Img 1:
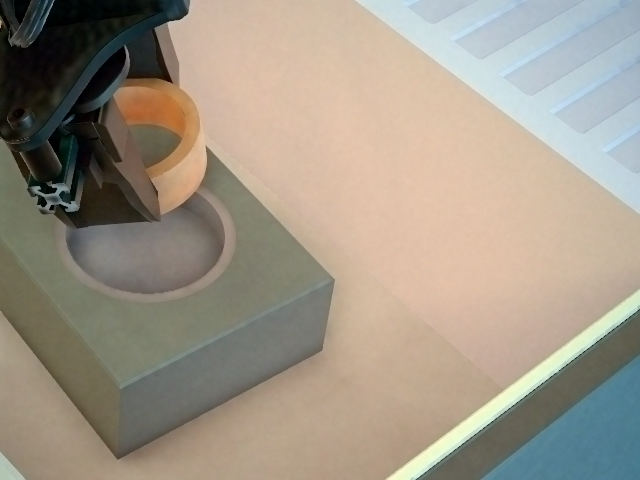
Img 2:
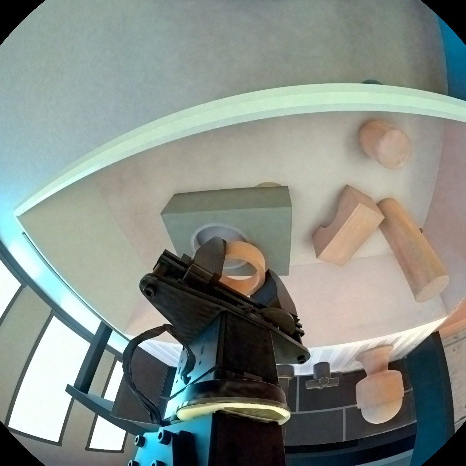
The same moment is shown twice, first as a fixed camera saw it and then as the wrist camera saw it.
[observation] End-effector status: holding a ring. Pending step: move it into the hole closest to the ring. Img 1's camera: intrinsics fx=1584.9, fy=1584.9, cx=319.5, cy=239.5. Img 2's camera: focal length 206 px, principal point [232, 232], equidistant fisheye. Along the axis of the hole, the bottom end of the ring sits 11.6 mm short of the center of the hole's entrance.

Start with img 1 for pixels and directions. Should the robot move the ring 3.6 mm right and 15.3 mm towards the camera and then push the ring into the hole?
Not yet. Swing the ring's tail end 10 deg right and 4 deg away from the camera, pivoting on its leading end. Then make that move, and slide it straight in.
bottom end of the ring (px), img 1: [135, 165]
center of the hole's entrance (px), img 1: [145, 233]
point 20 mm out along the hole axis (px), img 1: [148, 183]
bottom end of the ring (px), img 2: [238, 264]
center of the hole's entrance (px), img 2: [221, 248]
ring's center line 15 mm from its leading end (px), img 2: [236, 276]
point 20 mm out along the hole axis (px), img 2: [216, 267]
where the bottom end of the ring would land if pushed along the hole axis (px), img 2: [239, 253]
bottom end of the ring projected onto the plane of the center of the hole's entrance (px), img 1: [134, 194]
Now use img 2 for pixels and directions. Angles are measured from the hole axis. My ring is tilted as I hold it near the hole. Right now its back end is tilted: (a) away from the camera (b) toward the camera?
b
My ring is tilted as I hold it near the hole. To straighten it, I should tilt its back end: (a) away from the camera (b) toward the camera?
a
